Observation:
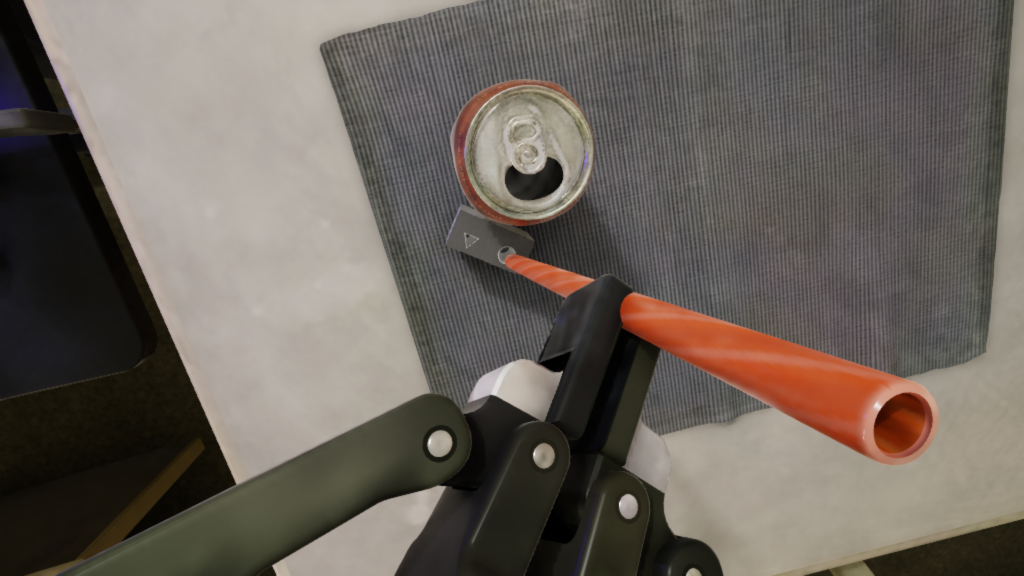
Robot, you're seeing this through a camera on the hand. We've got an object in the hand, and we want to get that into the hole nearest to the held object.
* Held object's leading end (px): (512, 261)
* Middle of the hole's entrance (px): (506, 255)
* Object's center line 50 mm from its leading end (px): (530, 268)
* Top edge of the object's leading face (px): (512, 253)
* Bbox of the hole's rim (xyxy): [498, 247, 515, 263]
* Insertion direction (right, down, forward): [-0.09, -0.26, 0.96]
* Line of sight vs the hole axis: 12 degrees
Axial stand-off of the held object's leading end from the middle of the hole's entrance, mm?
Hard to tell from nearly end-on: roughly 4 to 35 mm. A side view would help.
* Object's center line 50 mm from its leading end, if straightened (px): (522, 283)
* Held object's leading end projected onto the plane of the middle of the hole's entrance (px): (508, 252)
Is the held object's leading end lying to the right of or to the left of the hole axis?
Right
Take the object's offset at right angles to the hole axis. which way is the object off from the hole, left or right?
right
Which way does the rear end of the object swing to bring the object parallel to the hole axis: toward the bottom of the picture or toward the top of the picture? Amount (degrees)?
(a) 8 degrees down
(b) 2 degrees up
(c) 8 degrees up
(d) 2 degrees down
a
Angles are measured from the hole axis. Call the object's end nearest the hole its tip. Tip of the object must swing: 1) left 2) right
2
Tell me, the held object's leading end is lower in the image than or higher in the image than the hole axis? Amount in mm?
Higher, 1.5 mm
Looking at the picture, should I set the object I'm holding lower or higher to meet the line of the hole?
lower
